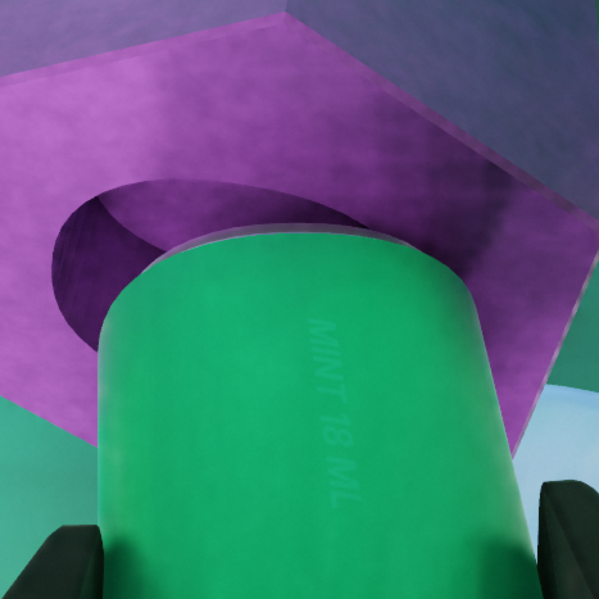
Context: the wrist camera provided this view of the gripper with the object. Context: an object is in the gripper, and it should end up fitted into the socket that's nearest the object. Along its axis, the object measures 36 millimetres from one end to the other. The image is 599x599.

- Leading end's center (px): [282, 306]
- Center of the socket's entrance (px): [230, 297]
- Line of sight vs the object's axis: 52°
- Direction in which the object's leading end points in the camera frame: [-0.06, -0.62, 0.78]
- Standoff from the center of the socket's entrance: 3.5 mm
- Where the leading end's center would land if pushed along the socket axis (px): [287, 273]
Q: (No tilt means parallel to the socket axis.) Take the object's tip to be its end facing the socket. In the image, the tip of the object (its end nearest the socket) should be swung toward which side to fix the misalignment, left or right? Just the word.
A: right
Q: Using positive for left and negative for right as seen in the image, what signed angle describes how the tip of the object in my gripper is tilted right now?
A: 11°
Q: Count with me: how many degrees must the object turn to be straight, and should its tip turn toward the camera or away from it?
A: 2 degrees, toward the camera.
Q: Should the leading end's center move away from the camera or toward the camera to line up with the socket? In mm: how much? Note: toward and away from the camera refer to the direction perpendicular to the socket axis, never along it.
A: Away, 4.4 mm
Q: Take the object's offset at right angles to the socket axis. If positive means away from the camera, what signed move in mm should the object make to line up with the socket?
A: +4.4 mm
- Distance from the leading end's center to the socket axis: 6.3 mm
